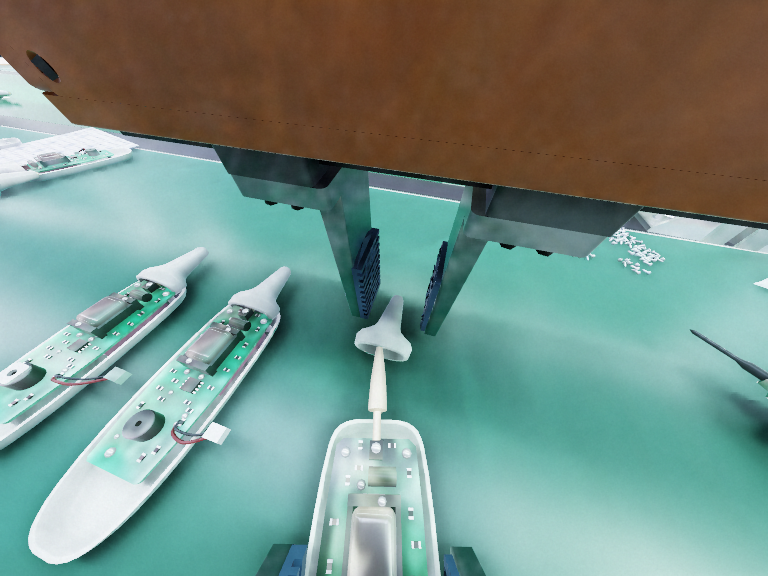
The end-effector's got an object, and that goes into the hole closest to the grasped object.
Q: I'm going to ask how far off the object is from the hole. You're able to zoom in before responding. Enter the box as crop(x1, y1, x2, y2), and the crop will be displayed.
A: crop(330, 300, 450, 420)
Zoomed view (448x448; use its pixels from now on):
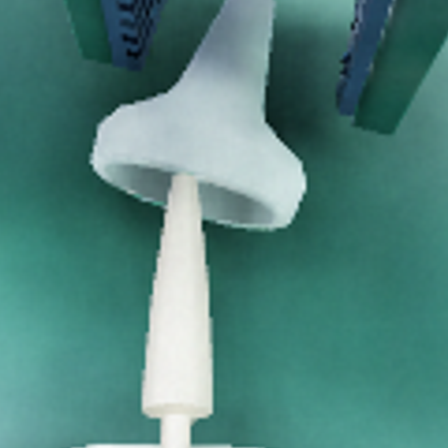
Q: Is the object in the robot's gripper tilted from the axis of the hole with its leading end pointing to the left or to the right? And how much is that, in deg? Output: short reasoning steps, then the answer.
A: Leading end at [184, 178]
20 mm back along its center line: [178, 362]
If it were straight, that would be at [125, 351]
The difference has a component of 53.4 px to the right
At about 9.96 px/mm, that's 53.4 / 9.96 = 5.4 mm
Its tail end leans asin(5.4 / 20) = 16° that way, so its leading end points to the left
Final answer: left, 16 degrees
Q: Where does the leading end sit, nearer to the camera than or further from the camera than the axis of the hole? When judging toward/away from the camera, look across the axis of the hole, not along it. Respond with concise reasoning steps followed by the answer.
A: Leading end at [184, 178], hole at [188, 193]
Gap along the axis ≈ 1.8 mm
Pushed straight in, it lands at [188, 165]
Its miss has a component of 26.2 px nearer to the camera
Scale that way ≈ 3.85 px/mm
Offset = 26.2 / 3.85 = 6.8 mm
Final answer: nearer
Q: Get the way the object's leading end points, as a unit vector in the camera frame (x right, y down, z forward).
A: [0.02, -0.75, 0.66]
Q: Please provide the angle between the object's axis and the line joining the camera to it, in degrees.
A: 64 degrees
